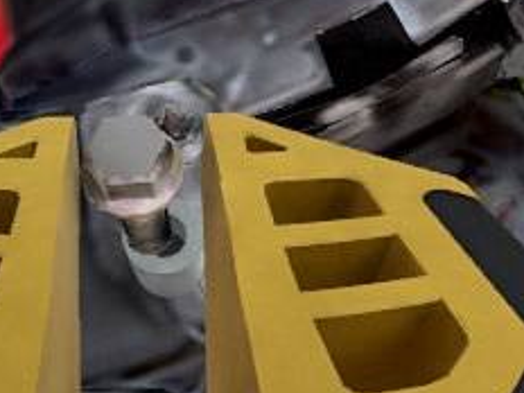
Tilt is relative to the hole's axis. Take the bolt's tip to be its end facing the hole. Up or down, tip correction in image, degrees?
Up 12°
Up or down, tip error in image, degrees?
Down 12°
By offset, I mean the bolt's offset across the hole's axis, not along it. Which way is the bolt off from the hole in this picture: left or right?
left
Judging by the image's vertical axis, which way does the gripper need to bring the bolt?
Up
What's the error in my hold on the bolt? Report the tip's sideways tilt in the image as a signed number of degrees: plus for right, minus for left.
2°
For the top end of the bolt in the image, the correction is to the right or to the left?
right
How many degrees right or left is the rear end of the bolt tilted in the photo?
2° left.
